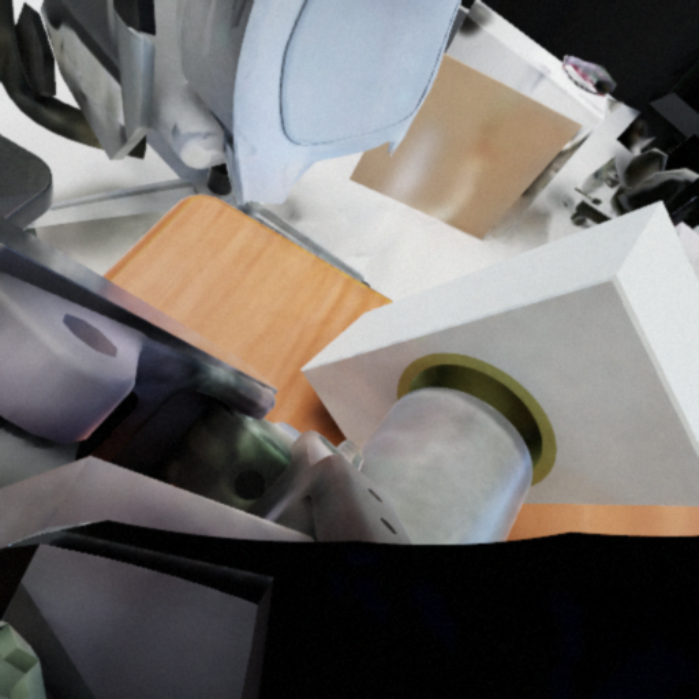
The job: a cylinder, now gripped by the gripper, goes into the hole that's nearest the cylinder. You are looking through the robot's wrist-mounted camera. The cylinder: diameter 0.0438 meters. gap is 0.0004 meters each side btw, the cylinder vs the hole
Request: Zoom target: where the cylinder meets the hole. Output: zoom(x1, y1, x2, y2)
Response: zoom(350, 300, 640, 590)
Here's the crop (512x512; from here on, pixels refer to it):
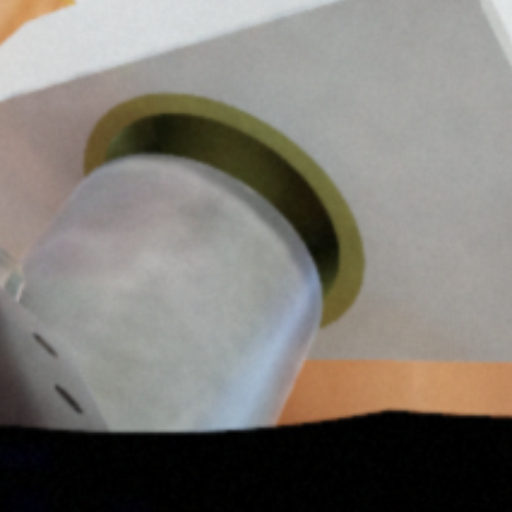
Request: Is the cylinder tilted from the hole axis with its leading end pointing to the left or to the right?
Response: left
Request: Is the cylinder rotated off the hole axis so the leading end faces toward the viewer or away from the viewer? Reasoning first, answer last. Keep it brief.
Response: Leading end at (186, 268)
30 mm back along its center line: (104, 399)
If it were straight, that would be at (90, 405)
The difference has a component of 11.6 px toward the viewer
At about 3.45 px/mm, that's 11.6 / 3.45 = 3.4 mm
Its back end leans asin(3.4 / 30) = 7° that way, so its leading end points away from the viewer
Answer: away
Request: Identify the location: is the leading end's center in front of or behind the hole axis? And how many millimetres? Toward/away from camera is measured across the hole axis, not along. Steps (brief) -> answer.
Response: Leading end at (186, 268), hole at (212, 220)
Gap along the axis ≈ 14.6 mm
Pushed straight in, it lands at (224, 213)
Its miss has a component of 12.7 px toward the viewer
Scale that way ≈ 3.8 px/mm
Offset = 12.7 / 3.8 = 3.3 mm
Answer: in front, 3.3 mm
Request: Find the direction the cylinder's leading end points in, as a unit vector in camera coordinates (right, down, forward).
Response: [0.52, -0.48, 0.71]
